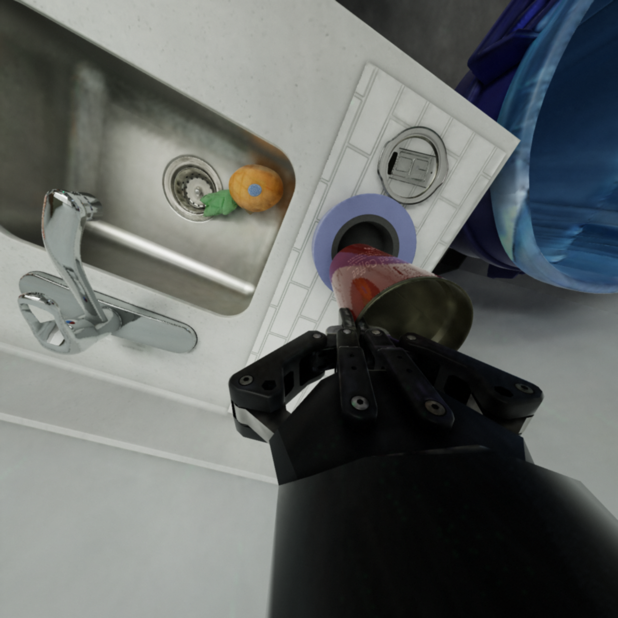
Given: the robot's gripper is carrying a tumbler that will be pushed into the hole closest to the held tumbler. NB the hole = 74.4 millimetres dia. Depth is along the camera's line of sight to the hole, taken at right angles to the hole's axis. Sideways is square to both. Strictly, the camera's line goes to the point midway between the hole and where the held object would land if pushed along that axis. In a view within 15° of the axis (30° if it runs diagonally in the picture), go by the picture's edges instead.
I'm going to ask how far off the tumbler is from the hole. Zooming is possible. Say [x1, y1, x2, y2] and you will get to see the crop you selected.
[260, 190, 450, 380]
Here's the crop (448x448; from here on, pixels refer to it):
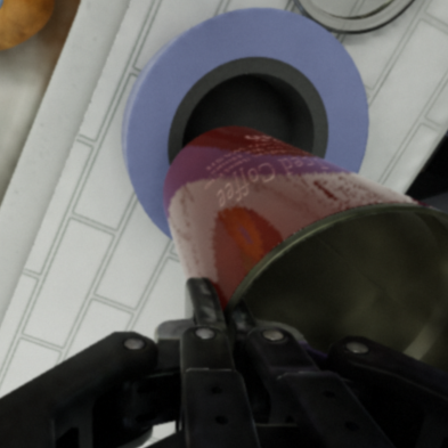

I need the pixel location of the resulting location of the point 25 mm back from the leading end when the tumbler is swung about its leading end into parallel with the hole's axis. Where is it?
(237, 200)

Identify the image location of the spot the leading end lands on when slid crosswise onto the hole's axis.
(257, 148)

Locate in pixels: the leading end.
(225, 190)

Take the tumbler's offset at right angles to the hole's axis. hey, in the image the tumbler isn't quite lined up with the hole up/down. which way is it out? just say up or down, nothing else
down

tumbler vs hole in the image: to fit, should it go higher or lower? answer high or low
high

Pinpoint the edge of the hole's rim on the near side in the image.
(192, 110)

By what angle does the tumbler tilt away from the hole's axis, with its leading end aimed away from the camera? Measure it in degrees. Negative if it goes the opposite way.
-6

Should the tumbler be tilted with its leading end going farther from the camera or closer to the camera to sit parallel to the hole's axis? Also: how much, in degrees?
6 degrees farther

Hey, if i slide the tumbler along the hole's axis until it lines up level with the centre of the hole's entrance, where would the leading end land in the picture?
(217, 184)

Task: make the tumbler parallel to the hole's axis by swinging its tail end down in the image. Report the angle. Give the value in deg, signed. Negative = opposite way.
-5

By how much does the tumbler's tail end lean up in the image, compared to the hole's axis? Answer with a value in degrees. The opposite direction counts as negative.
-5

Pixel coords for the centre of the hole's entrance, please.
(248, 144)

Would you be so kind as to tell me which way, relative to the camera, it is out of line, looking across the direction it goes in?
Toward the camera

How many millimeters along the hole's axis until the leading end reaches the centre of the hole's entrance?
17 mm

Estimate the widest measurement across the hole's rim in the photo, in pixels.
142

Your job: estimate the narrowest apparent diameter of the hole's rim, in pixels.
126

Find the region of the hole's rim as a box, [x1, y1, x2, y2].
[182, 73, 313, 210]
